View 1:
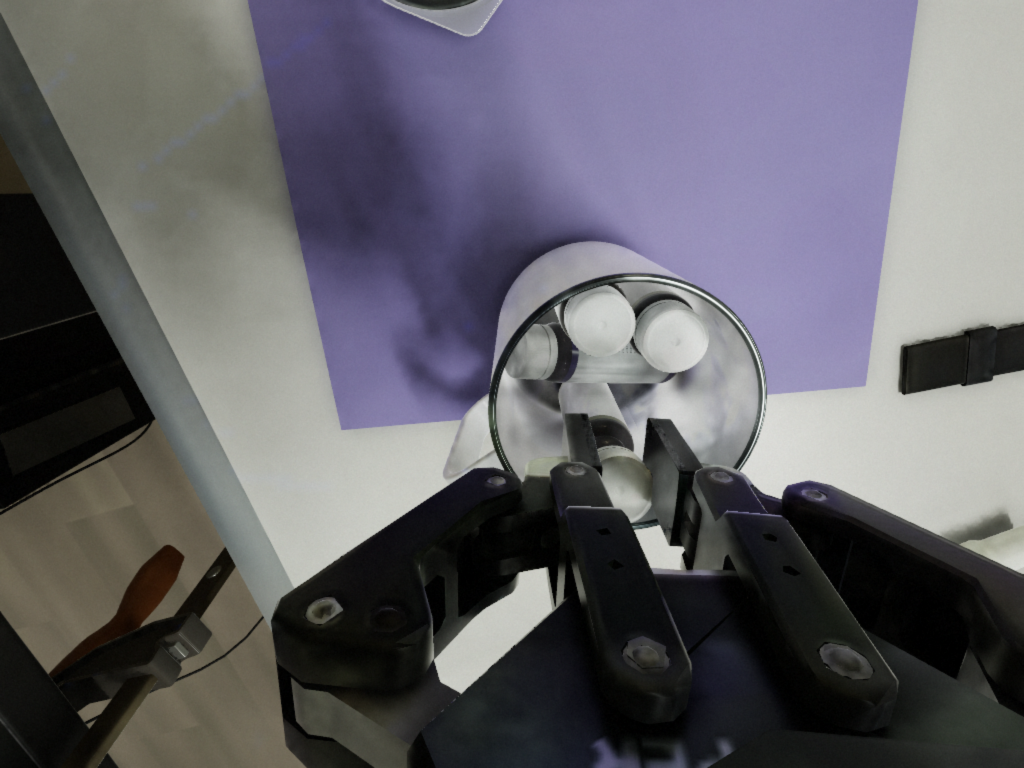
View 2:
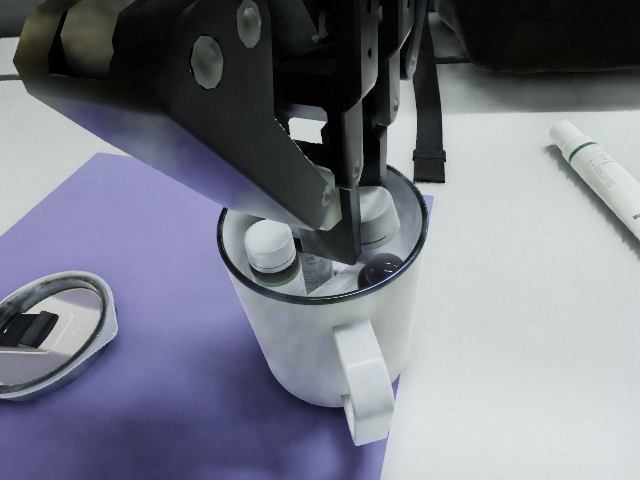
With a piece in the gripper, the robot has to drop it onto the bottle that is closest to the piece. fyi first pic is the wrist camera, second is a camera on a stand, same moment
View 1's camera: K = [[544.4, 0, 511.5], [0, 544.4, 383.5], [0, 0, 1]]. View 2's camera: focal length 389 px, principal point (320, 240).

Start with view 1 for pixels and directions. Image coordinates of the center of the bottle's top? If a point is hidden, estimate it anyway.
(606, 461)
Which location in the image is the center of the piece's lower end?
(612, 479)
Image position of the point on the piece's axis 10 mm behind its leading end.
(617, 487)
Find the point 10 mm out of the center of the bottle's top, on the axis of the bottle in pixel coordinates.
(610, 475)
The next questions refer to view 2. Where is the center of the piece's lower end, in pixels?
(371, 230)
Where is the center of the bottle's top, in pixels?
(385, 267)
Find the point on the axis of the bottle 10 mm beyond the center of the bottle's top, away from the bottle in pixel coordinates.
(386, 251)
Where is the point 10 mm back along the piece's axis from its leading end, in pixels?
(364, 210)
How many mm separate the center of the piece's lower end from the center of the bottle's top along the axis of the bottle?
22.3 mm
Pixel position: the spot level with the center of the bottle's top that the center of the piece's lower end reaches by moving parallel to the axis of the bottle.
(371, 267)
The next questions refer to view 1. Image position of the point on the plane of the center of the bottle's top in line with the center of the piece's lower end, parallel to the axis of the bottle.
(601, 447)
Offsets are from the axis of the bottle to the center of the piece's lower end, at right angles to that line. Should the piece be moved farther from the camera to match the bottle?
Yes
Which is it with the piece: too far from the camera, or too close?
Too close to the camera, 5.9 mm.
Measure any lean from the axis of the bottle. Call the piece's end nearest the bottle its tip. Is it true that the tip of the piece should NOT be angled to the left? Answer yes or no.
yes
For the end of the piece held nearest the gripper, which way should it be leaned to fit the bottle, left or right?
left
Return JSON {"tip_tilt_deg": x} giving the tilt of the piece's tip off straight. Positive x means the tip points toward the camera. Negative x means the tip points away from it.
{"tip_tilt_deg": -14}
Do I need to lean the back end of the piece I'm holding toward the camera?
No.
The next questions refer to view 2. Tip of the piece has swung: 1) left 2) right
2
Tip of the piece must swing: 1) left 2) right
1
